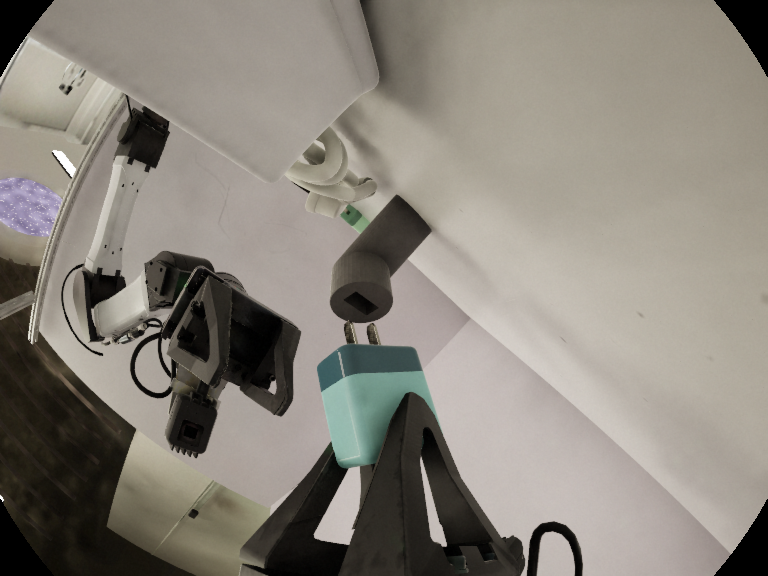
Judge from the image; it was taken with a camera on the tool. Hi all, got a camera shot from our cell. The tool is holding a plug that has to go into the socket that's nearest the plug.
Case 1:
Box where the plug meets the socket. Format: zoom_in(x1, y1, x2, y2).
zoom_in(270, 260, 450, 440)
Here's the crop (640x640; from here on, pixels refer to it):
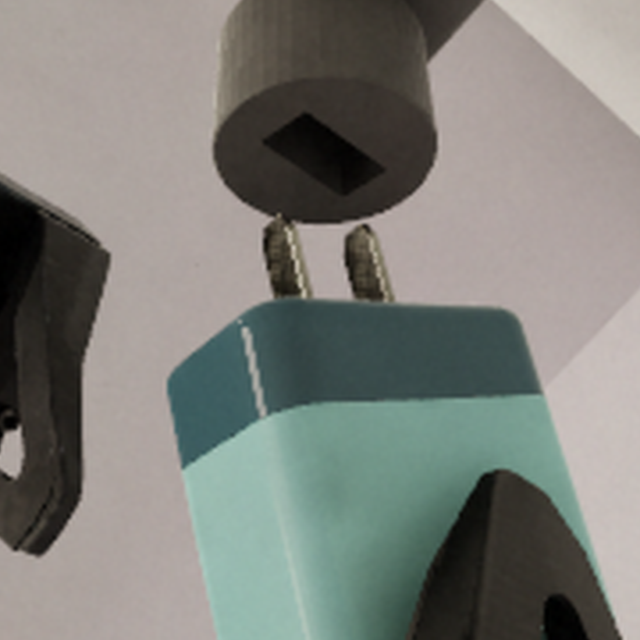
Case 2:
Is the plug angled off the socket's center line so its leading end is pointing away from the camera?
No
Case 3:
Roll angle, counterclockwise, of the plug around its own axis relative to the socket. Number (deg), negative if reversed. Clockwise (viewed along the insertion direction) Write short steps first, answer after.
Across its leading end, its midline runs from (271, 220) to (360, 230)
Matched to the socket, that would run from (279, 214) to (351, 236)
So it's rolled about 14° counterclockwise
Answer: 14
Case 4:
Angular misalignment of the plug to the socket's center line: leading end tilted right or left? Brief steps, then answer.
Leading end at (317, 225)
30 mm back along its center line: (372, 447)
If it were straight, that would be at (325, 435)
The difference has a component of 47.6 px right
At about 8.69 px/mm, that's 47.6 / 8.69 = 5.5 mm
Its back end leans asin(5.5 / 30) = 11° that way, so its leading end points left
Answer: Left
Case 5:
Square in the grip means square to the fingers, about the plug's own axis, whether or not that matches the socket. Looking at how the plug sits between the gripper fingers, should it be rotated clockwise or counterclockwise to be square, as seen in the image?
Clockwise
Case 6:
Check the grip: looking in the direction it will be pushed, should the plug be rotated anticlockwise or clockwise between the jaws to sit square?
It should be rotated clockwise between the jaws.
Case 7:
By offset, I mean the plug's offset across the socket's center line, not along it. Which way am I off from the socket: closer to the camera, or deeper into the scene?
Deeper into the scene.
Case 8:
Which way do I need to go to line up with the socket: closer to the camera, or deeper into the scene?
Closer to the camera.
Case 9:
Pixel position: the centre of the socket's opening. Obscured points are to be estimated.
(325, 156)
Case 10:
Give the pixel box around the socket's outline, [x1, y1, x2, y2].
[260, 111, 387, 197]
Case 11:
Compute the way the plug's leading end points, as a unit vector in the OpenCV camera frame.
[-0.25, -0.83, 0.50]
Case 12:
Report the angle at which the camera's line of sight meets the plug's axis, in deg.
65 deg
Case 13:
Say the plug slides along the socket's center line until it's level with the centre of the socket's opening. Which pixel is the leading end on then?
(315, 168)
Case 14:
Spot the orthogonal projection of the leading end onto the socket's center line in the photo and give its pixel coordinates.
(327, 213)
